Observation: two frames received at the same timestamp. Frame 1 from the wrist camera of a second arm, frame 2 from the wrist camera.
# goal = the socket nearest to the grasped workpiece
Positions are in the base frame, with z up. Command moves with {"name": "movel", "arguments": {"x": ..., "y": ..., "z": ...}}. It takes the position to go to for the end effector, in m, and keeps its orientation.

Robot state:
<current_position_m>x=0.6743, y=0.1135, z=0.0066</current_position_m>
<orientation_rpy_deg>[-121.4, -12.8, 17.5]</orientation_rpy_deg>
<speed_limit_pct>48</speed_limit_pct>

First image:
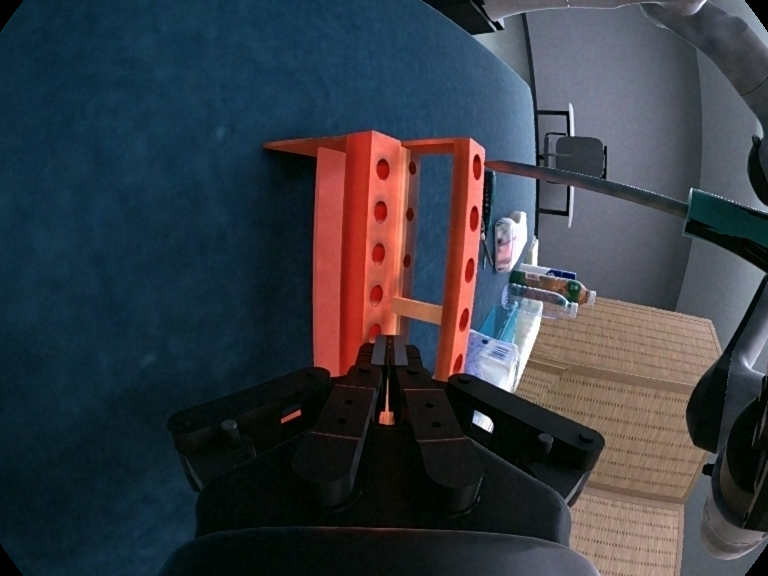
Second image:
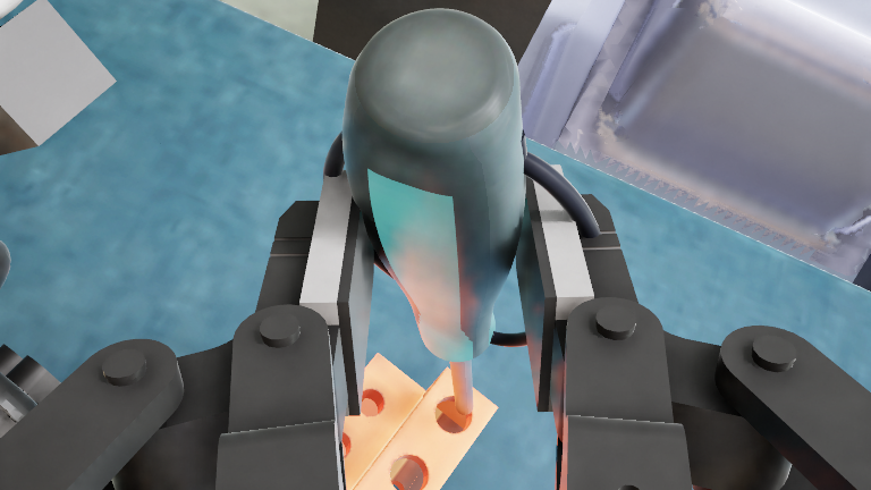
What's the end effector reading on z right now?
0.0066 m

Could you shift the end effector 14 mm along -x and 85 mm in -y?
{"name": "movel", "arguments": {"x": 0.6603, "y": 0.0285, "z": 0.0066}}
